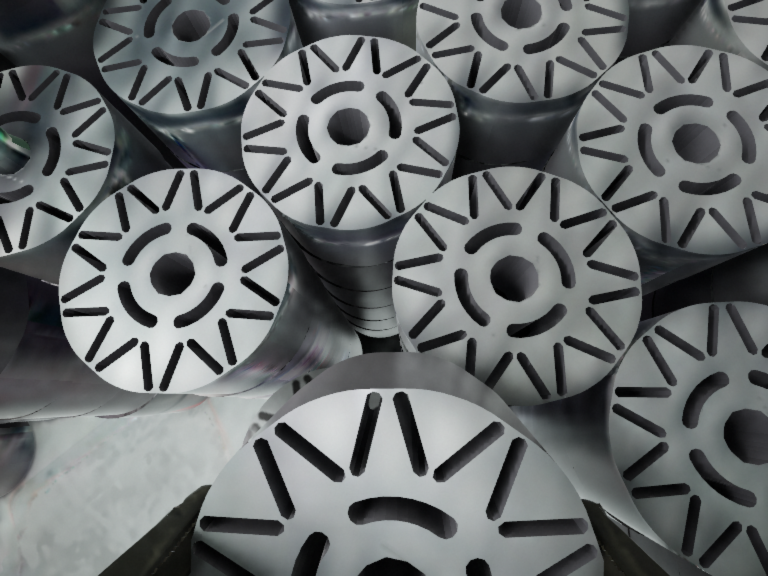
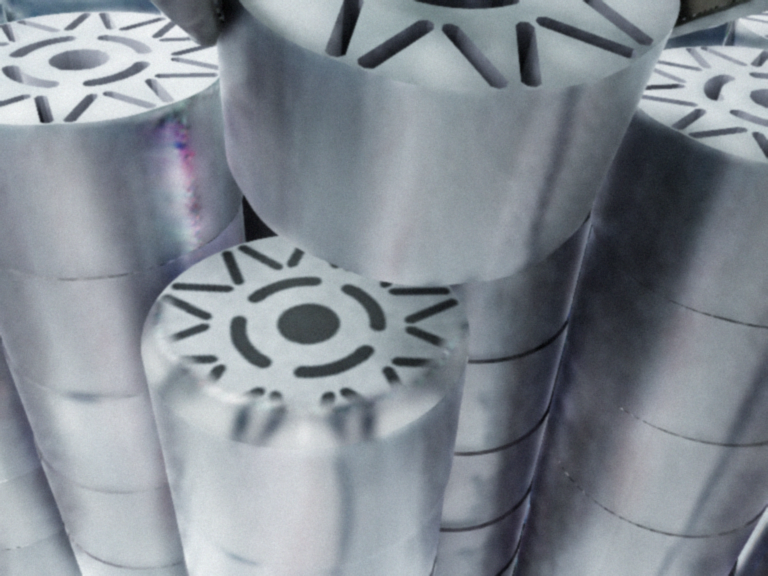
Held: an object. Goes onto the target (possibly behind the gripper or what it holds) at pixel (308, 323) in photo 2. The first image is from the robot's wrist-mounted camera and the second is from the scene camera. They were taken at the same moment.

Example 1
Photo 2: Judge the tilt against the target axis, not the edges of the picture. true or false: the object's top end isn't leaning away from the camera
true
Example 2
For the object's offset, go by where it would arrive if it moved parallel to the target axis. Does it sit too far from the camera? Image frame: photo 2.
Yes.
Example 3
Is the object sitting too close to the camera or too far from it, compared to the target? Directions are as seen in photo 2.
Too far
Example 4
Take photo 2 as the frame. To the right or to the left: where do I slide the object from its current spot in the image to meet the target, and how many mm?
To the left, 22 mm
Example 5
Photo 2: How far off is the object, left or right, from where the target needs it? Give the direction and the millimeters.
22 mm right
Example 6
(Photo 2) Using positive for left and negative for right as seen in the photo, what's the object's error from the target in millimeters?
-22 mm
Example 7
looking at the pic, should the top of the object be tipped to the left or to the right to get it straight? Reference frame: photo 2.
left
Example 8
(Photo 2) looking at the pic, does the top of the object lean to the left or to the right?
right
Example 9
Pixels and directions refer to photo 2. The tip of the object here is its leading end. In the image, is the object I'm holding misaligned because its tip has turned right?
No
